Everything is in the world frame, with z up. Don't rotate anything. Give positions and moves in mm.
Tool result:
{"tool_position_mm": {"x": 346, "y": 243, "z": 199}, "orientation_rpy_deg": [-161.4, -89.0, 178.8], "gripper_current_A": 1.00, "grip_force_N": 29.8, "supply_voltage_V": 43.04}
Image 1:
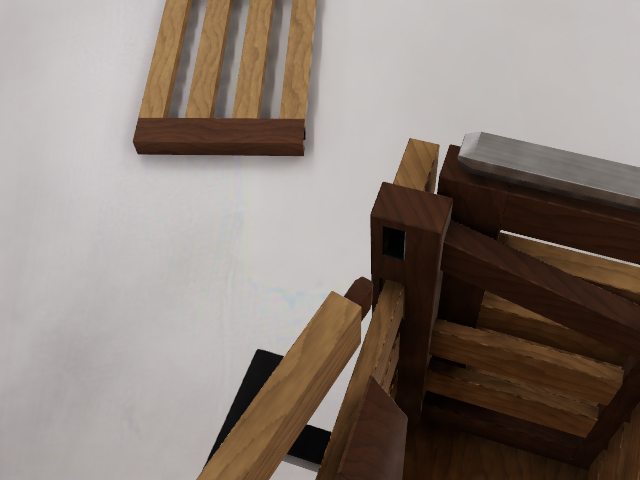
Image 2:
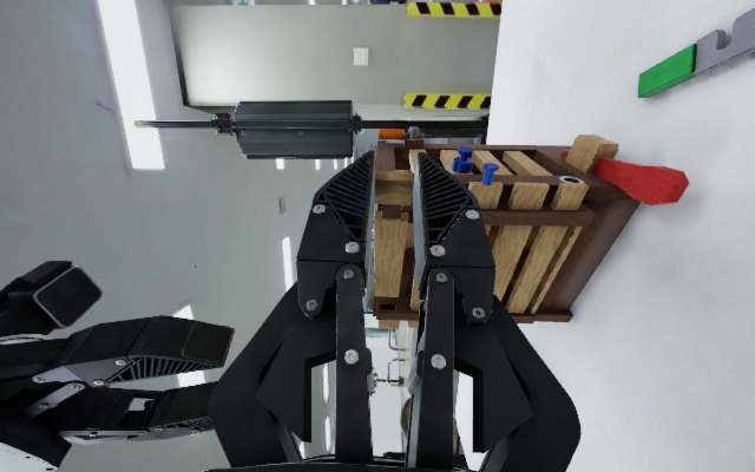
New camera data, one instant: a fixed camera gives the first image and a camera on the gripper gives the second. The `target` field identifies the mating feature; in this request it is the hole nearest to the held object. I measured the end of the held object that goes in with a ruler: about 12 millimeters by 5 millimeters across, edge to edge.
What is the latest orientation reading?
[-161.4, -89.0, 178.8]
